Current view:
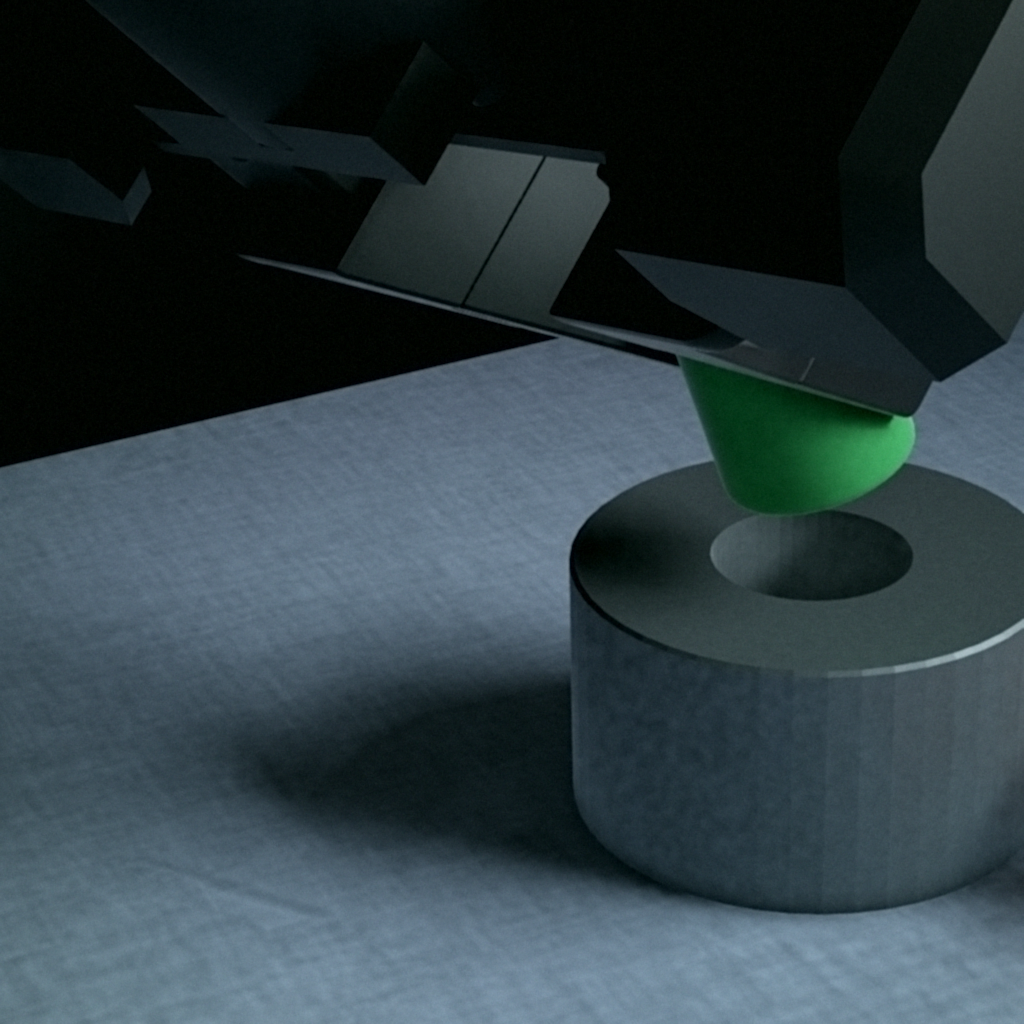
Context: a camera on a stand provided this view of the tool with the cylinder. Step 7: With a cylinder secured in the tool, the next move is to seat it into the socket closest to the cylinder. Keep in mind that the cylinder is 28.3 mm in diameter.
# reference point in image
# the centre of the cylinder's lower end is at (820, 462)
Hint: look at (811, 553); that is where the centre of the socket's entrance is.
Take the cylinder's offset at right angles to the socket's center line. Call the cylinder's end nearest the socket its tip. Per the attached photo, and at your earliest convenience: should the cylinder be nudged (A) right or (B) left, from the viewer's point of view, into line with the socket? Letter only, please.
B
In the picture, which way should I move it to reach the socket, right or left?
left
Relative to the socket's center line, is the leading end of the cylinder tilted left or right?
Right
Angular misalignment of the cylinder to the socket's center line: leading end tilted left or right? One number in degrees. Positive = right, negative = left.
17
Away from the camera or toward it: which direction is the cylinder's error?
Toward the camera.
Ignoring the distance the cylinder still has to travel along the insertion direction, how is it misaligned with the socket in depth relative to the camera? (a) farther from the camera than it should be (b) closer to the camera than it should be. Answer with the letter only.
b
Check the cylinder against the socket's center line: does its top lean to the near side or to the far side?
Near side
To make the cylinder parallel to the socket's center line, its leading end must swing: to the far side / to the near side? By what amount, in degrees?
Near side, 6°
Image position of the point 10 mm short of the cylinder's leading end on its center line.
(800, 404)
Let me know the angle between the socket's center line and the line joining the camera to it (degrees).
63°
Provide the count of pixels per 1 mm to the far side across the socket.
3.1
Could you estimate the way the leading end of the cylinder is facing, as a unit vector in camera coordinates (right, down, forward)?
[0.33, 0.82, 0.47]
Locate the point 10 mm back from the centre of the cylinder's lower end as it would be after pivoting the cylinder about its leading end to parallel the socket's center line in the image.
(822, 398)
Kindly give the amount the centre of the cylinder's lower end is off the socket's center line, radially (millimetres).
2.7 mm
